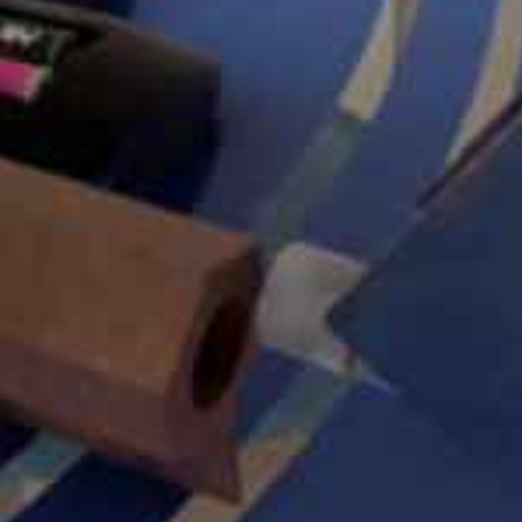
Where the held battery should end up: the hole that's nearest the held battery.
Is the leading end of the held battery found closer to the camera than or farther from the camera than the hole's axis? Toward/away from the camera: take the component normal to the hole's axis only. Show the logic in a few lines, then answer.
Leading end at [267, 289], hole at [220, 353]
Gap along the axis ≈ 1.9 mm
Pushed straight in, it lands at [249, 283]
Its miss has a component of 5.7 px farther from the camera
Scale that way ≈ 3.58 px/mm
Offset = 5.7 / 3.58 = 1.6 mm
Answer: Farther
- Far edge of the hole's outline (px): [240, 358]
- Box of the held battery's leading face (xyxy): [243, 238, 289, 339]
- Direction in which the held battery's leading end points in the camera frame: [-0.89, -0.36, 0.29]
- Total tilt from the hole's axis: 2°
